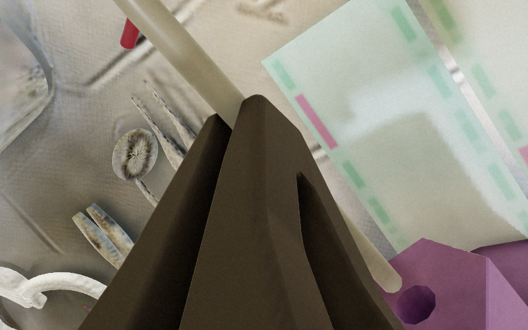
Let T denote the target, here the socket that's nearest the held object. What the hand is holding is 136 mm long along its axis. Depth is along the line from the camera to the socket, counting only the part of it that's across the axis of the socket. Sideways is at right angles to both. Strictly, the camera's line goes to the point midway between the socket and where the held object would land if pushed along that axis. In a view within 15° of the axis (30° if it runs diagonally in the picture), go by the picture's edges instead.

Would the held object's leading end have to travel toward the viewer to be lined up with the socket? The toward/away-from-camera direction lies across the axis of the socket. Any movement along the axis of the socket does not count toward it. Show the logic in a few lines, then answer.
Leading end at (393,284), socket at (415,304)
Gap along the axis ≈ 7.2 mm
Pushed straight in, it lands at (408,299)
Its miss has a component of 7.9 px away from the viewer
Scale that way ≈ 3.14 px/mm
Offset = 7.9 / 3.14 = 2.5 mm
Answer: yes
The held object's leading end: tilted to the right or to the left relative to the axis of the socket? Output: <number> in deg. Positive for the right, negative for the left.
-1
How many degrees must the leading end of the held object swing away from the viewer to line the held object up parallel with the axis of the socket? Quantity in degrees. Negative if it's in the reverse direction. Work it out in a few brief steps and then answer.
If it were straight, the held object would be seen about 45° from end-on
It's seen about 35° from end-on
Its back end leans 45 - 35 = 10° toward the viewer, so its leading end points away from the viewer
Answer: -10
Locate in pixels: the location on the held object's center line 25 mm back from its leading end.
(346,233)
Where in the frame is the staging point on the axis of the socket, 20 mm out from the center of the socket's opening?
(371,259)
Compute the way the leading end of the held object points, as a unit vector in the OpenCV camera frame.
[0.55, 0.58, 0.60]
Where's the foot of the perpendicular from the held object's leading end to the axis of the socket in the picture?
(399,288)
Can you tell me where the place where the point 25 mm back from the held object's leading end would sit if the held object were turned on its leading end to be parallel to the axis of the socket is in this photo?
(334,224)
